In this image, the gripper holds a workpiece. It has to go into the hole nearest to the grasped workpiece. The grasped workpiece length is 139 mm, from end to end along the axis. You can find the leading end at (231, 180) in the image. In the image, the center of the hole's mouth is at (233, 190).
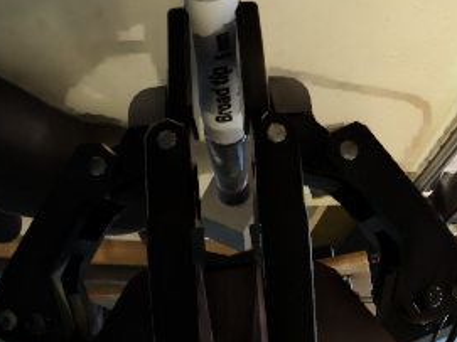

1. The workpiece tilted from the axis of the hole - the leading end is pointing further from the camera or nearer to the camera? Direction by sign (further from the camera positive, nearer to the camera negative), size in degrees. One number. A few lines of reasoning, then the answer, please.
If it were straight, the workpiece would be seen about 30° from end-on
It's seen about 27° from end-on
Its tail end leans 30 - 27 = 3° nearer to the camera, so its leading end points further from the camera
So: 3
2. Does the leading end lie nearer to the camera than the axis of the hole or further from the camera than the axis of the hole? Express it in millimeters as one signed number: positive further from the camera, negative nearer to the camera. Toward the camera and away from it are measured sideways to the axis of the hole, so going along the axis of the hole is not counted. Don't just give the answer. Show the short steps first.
Leading end at (231, 180), hole at (233, 190)
Gap along the axis ≈ 25.6 mm
Pushed straight in, it lands at (234, 202)
Its miss has a component of 11.9 px nearer to the camera
Scale that way ≈ 1.53 px/mm
Offset = 11.9 / 1.53 = 7.8 mm
So: -7.8
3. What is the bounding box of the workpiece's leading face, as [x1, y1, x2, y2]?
[217, 167, 246, 194]
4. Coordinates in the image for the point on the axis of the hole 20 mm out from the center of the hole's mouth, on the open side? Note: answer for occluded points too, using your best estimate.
(231, 173)
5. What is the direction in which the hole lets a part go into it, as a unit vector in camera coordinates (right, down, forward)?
[0.08, 0.61, 0.79]
